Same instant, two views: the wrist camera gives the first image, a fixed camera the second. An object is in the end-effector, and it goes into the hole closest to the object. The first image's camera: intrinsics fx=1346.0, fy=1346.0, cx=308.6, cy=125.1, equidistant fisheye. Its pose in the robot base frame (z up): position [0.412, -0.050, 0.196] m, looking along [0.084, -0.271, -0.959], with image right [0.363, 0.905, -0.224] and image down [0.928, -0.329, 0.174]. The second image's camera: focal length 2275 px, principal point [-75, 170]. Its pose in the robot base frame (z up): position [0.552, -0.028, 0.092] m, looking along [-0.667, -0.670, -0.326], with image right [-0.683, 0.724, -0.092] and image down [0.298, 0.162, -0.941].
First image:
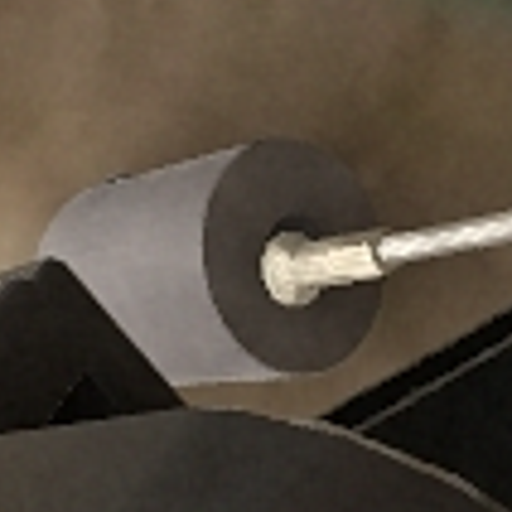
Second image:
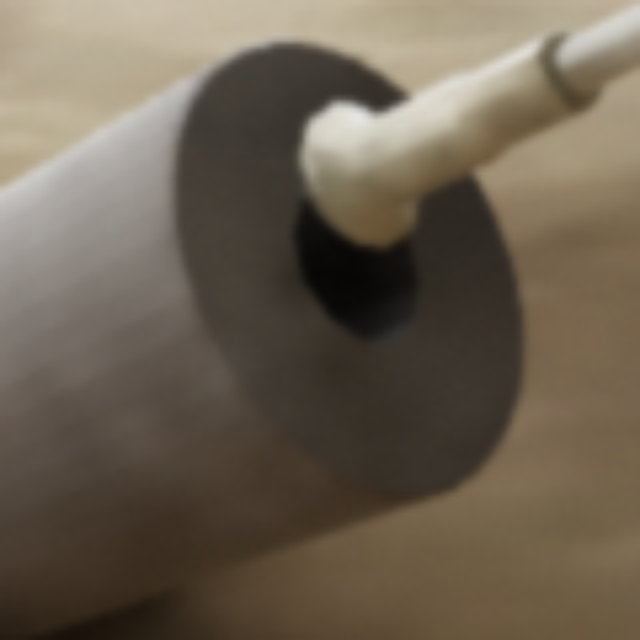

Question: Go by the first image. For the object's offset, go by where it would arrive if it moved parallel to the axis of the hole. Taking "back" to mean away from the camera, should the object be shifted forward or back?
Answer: back

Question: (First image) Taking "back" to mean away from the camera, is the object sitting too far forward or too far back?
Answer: too far forward
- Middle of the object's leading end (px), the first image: [283, 270]
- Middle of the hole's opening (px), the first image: [298, 255]
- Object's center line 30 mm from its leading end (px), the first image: [462, 235]
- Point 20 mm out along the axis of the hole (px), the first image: [411, 235]
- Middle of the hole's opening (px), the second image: [357, 260]
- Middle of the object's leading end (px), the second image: [338, 186]
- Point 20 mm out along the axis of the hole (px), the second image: [610, 141]
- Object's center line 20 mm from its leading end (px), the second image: [595, 58]
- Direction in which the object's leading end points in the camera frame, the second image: [-0.58, 0.36, 0.73]
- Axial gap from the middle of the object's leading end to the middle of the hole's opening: 2 mm
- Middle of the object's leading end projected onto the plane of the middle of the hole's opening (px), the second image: [318, 196]
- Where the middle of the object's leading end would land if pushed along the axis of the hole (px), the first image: [274, 272]
